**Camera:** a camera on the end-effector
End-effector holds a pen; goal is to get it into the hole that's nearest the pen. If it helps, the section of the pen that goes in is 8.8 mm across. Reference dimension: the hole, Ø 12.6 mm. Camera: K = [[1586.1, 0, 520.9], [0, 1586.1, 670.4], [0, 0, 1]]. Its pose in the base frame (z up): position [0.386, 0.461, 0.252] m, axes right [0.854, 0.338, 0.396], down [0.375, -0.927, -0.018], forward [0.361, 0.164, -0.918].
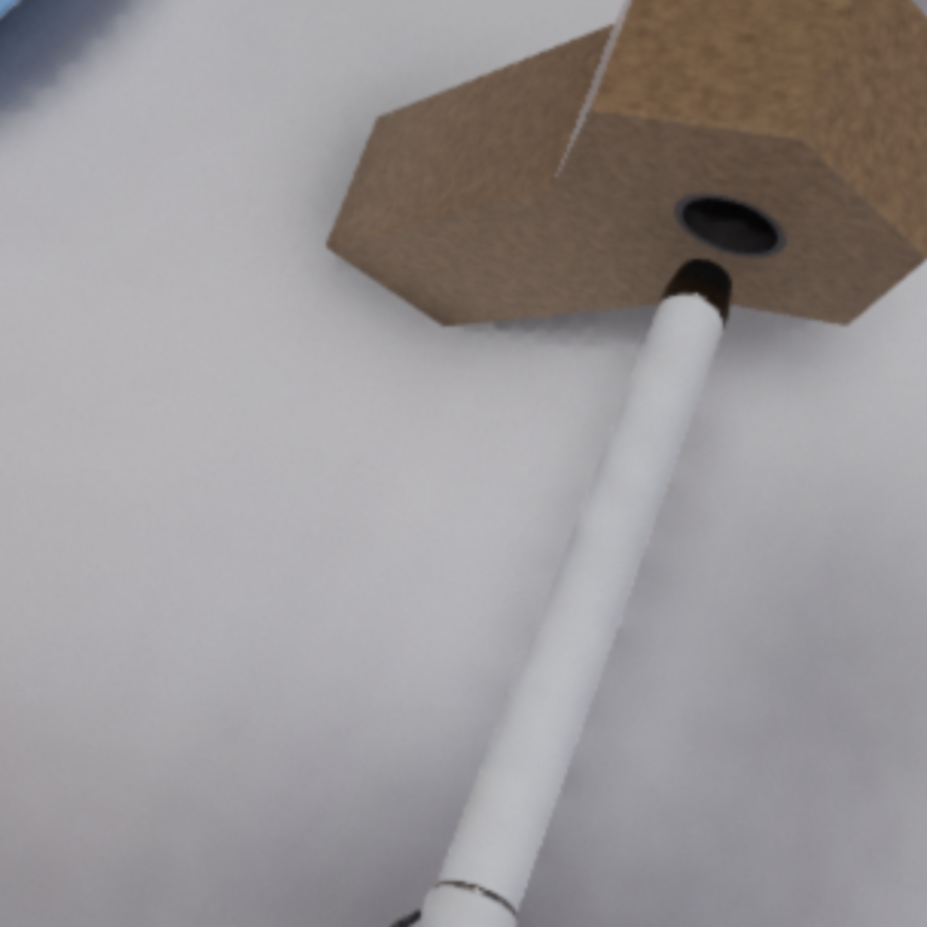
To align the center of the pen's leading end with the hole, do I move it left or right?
right
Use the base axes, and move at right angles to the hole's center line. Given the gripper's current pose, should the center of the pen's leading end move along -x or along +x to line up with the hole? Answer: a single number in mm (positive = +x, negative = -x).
-0.6
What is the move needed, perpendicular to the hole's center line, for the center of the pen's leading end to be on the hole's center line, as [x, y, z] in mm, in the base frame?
[-0.6, 0.0, 3.2]
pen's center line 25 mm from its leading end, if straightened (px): (644, 446)
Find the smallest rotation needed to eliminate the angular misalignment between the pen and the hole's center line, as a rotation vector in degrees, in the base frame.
[18, 0, 8]
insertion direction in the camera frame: [0.34, -0.93, 0.16]
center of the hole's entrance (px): (729, 226)
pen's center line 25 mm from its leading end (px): (654, 414)
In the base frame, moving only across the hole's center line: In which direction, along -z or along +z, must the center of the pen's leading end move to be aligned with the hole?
+z
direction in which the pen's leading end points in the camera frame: [0.31, -0.82, 0.48]
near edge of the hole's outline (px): (738, 203)
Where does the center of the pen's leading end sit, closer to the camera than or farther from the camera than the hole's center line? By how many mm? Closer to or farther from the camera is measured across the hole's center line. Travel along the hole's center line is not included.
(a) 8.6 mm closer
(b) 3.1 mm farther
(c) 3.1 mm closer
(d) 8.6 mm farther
b
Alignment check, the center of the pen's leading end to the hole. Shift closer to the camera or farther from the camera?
closer
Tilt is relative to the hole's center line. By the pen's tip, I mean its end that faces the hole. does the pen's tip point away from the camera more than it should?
yes
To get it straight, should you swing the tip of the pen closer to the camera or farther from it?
closer
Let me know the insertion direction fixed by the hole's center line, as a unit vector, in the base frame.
[0.00, 1.00, 0.00]
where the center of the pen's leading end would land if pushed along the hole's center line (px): (720, 235)
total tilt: 19°
